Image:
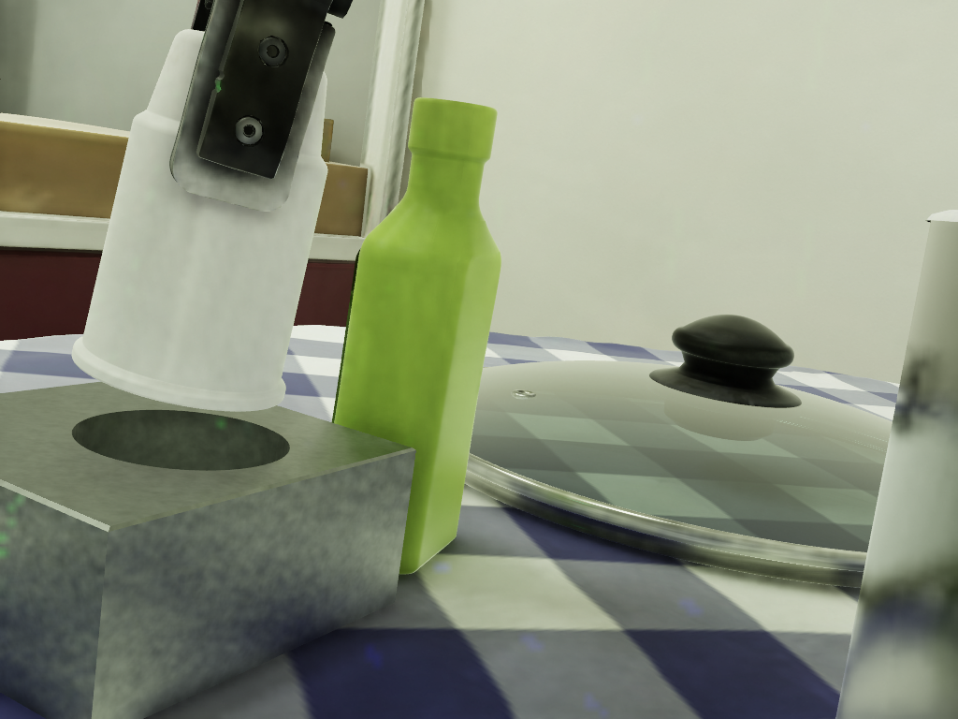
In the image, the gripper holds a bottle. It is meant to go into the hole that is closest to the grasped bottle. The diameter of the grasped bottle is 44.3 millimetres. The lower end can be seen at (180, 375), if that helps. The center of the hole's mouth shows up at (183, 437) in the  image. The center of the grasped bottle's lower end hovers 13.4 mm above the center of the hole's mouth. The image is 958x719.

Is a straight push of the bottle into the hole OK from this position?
Not yet. Tilt the bottle's tail end 7° left and 3° to the far side, pivoting on its lower end. Move the bottle 2 mm right and 1 mm to the near side. Then push it straight in.
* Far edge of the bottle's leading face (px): (183, 350)
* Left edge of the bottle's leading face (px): (71, 353)
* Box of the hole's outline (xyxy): [72, 409, 289, 470]
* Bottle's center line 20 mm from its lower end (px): (201, 285)
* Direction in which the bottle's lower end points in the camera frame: [-0.27, 0.95, 0.19]
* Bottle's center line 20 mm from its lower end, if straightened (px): (189, 282)
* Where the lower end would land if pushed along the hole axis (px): (174, 436)
